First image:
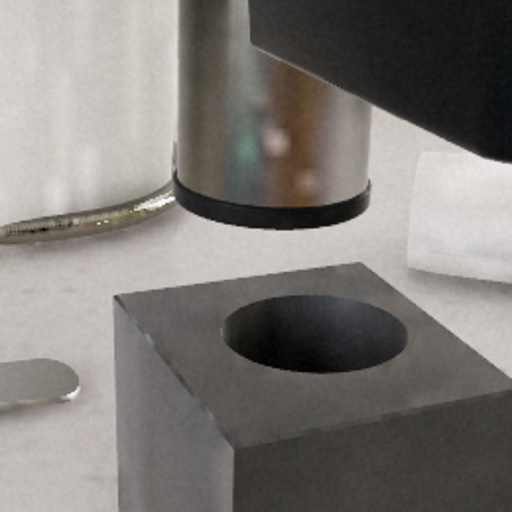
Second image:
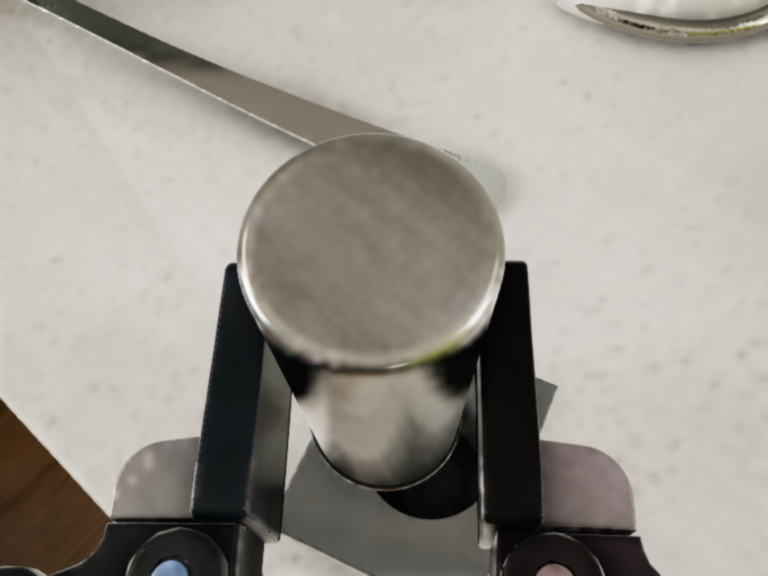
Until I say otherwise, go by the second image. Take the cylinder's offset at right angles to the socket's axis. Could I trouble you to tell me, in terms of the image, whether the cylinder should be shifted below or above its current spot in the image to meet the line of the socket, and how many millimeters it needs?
Below, 2.2 mm
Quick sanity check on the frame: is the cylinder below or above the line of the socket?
Above
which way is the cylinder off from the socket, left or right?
left
